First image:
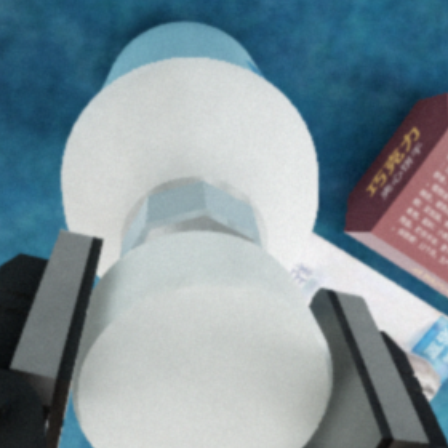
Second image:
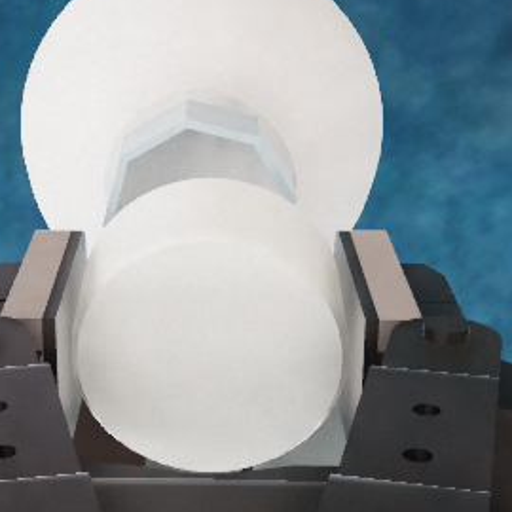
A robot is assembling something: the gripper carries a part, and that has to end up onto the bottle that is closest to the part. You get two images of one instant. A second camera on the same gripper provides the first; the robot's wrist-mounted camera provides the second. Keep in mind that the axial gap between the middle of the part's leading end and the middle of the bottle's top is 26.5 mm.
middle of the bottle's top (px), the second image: (199,213)
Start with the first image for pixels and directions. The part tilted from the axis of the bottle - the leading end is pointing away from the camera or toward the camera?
away
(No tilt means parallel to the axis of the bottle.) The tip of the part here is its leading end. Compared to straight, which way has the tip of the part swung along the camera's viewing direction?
Away from the camera
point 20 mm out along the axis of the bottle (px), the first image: (198,337)
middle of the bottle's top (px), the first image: (195,279)
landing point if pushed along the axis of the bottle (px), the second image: (210,238)
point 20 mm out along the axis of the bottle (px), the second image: (198,254)
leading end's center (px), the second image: (210,298)
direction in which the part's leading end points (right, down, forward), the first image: [-0.03, -0.35, 0.93]
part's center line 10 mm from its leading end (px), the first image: (200,372)
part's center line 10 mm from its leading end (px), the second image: (209,332)
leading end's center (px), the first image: (195,338)
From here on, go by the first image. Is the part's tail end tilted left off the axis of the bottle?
no
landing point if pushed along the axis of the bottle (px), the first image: (192,259)
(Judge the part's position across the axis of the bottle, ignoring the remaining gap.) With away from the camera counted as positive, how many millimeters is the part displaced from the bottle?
-4.4 mm
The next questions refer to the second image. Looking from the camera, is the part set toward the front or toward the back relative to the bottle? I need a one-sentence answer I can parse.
It is set toward the back.
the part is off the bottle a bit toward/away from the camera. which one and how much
away, 4.1 mm
